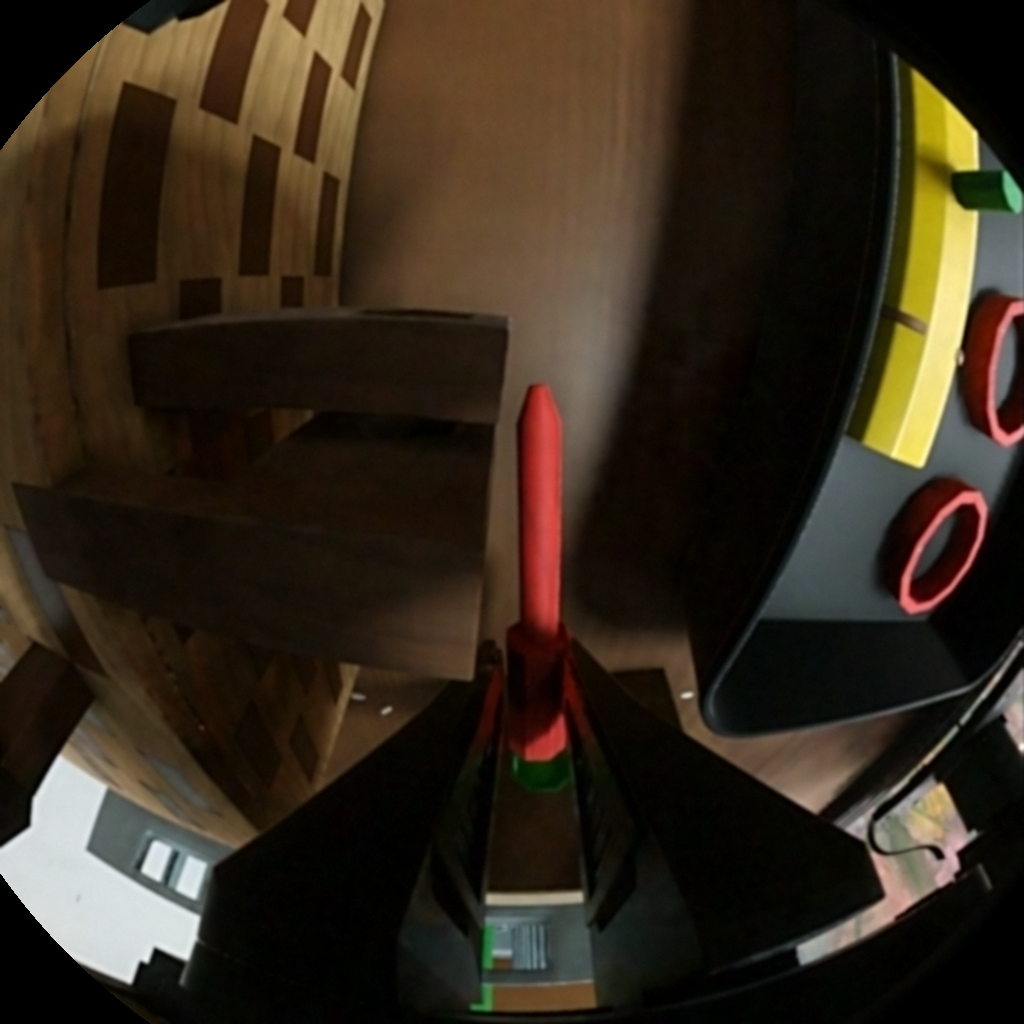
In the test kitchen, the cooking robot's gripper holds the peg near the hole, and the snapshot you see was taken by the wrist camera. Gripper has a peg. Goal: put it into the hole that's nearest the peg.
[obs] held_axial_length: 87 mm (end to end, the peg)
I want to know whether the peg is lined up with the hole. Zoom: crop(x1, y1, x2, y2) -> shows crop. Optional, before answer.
crop(390, 580, 680, 870)
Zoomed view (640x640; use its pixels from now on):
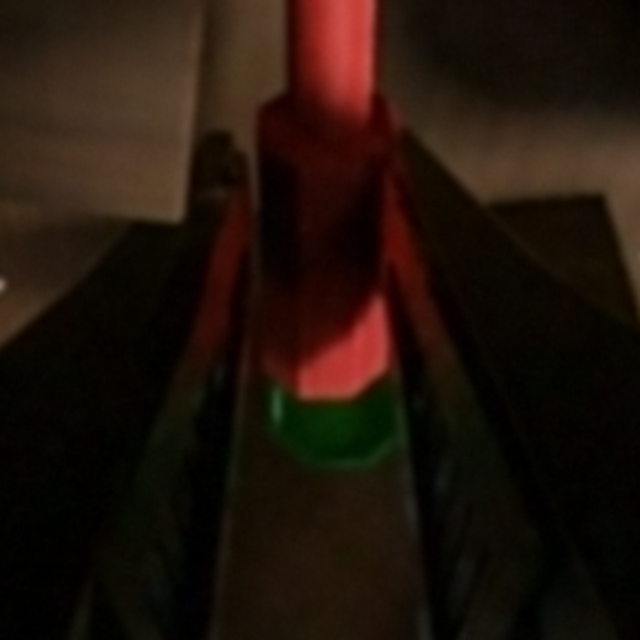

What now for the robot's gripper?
Swing the peg's rear end 10 deg towards the camera, pivoting on its leading end. Move the peg 2.1 mm right. Then slide it straight in.

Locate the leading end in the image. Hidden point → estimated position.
(323, 356)

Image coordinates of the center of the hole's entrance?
(338, 405)

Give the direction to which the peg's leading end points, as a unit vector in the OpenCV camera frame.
[0.02, 0.95, 0.32]

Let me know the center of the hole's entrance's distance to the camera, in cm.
13.0 cm

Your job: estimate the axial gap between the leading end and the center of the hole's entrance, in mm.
13.3 mm

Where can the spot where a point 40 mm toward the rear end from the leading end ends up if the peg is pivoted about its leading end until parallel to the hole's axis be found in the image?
(328, 126)

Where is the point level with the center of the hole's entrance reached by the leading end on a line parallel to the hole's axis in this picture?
(322, 407)
